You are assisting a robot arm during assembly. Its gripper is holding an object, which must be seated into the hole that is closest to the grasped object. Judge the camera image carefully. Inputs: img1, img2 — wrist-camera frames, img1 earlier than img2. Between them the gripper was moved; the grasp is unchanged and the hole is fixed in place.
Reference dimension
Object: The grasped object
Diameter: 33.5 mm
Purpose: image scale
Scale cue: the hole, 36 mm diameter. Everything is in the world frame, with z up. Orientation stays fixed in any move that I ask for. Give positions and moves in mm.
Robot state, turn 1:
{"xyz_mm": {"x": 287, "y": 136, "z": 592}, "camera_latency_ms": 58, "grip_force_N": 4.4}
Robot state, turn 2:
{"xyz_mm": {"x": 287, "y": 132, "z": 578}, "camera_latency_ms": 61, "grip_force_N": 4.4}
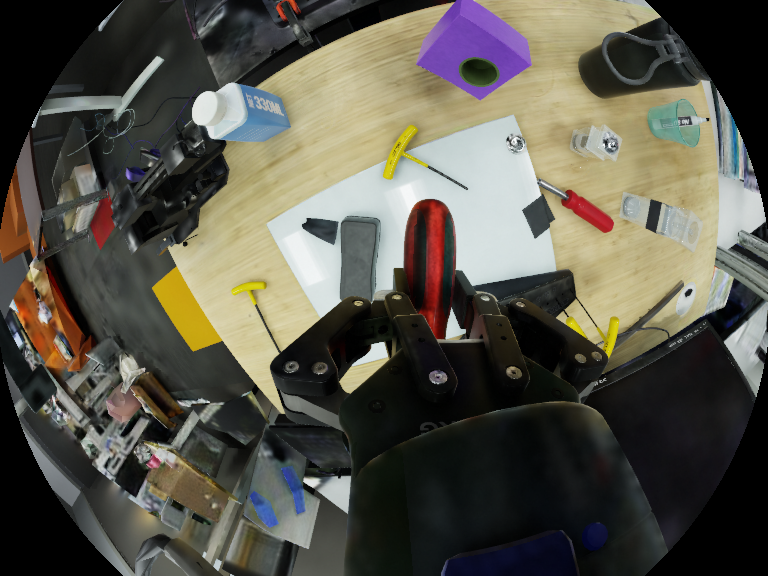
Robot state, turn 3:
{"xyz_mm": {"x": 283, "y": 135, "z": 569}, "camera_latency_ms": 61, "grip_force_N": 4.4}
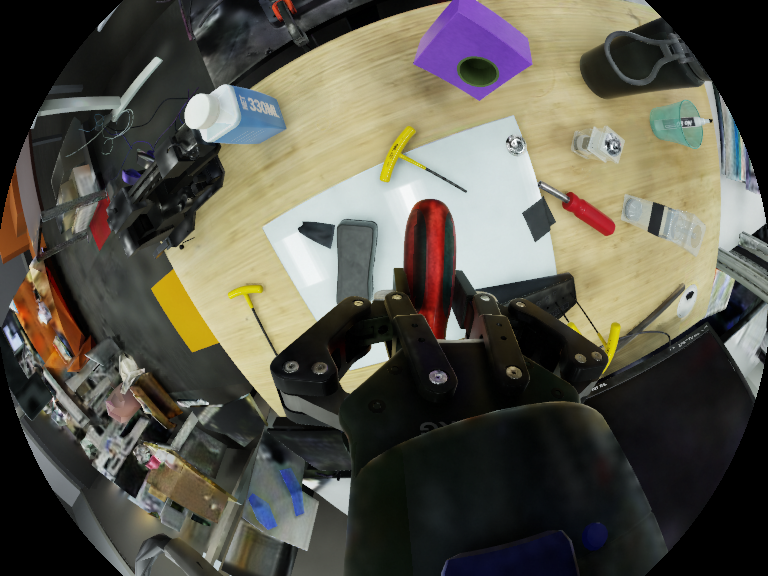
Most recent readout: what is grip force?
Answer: 4.4 N

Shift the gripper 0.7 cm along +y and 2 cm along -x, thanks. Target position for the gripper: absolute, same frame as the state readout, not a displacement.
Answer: {"x": 263, "y": 142, "z": 569}

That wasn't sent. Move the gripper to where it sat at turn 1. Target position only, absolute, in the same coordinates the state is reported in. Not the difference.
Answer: {"x": 287, "y": 136, "z": 592}
